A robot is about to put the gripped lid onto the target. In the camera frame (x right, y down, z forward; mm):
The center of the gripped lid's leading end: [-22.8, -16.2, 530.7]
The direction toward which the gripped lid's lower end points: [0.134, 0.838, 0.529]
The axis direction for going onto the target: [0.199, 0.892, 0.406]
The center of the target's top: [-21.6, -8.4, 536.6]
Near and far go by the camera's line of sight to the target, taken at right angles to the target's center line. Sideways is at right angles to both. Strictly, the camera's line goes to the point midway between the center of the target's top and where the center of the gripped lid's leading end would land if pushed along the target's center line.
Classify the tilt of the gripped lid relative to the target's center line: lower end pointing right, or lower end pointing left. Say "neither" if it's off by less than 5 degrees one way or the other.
neither

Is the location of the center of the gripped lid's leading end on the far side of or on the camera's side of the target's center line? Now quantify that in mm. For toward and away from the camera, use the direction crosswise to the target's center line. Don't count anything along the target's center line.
2 mm to the camera's side

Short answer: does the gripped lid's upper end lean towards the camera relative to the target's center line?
yes
